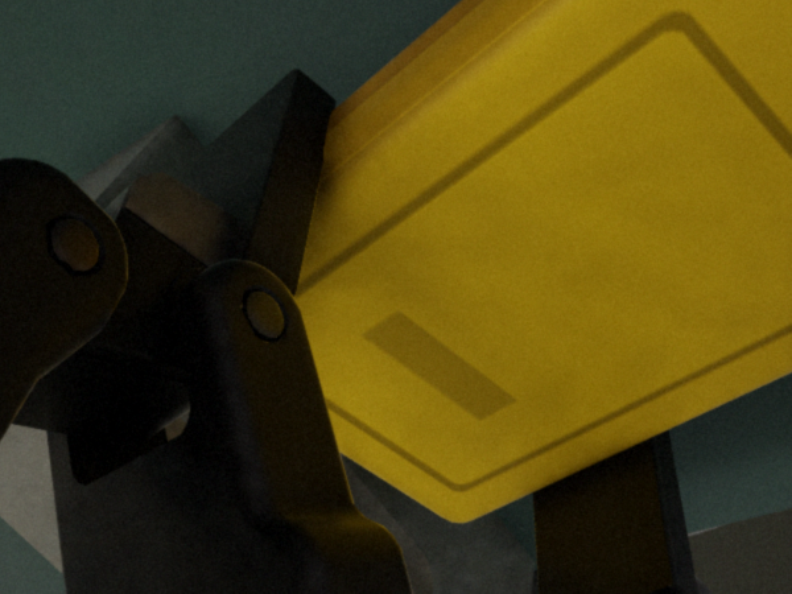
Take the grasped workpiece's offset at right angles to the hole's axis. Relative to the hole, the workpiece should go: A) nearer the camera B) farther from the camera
B

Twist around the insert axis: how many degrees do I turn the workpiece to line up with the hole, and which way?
12.0°, clockwise

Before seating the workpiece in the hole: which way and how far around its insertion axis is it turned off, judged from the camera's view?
counterclockwise 12.0°

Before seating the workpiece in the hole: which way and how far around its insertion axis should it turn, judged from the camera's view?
clockwise 12.0°

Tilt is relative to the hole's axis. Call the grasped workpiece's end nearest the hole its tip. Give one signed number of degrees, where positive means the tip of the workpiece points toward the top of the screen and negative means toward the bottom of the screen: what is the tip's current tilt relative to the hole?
-7.1

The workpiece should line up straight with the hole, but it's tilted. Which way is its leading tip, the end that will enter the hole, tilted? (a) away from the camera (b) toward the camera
a

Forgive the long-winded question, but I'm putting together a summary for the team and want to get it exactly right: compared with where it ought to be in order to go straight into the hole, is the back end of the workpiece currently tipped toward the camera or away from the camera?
Toward

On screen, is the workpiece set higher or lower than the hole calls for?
higher

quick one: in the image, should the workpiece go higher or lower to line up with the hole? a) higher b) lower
b
